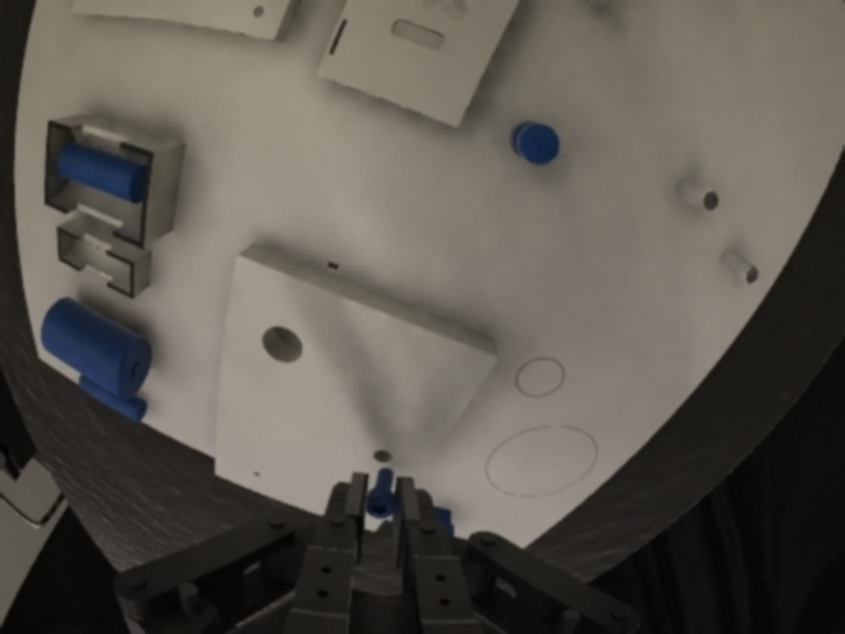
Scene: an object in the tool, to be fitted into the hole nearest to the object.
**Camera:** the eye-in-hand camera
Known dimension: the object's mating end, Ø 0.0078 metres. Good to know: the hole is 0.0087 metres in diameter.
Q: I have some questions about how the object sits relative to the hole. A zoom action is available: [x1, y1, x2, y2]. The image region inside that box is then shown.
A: [310, 390, 480, 560]
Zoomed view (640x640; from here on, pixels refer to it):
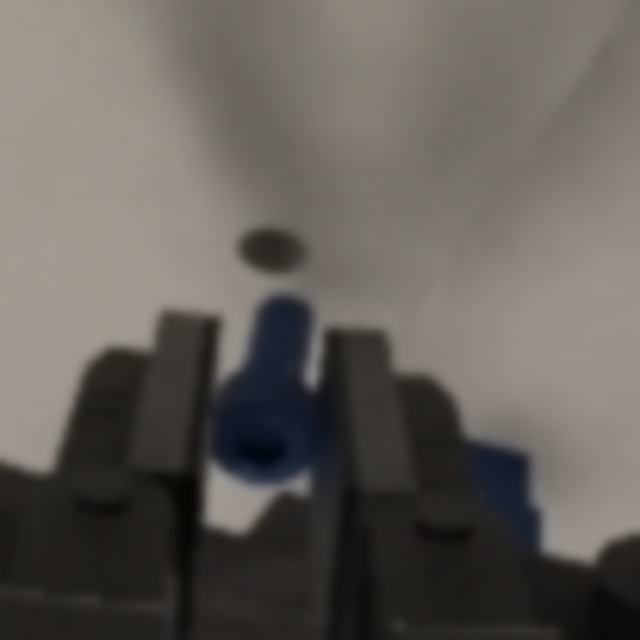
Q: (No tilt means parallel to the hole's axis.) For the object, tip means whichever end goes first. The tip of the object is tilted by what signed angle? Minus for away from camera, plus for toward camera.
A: -19.6°
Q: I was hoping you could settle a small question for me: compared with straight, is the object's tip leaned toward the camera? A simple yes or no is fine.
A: No
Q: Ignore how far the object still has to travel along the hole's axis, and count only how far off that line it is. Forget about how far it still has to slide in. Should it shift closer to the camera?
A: Yes
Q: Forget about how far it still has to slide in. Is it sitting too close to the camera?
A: No
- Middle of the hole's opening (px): (273, 253)
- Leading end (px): (285, 317)
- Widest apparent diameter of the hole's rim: 70 px
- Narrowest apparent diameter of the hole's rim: 43 px
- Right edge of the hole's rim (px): (308, 258)
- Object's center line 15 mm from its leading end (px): (271, 386)
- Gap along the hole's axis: 5.3 mm
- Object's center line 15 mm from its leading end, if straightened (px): (270, 414)
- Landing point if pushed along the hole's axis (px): (290, 285)
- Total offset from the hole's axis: 6.8 mm
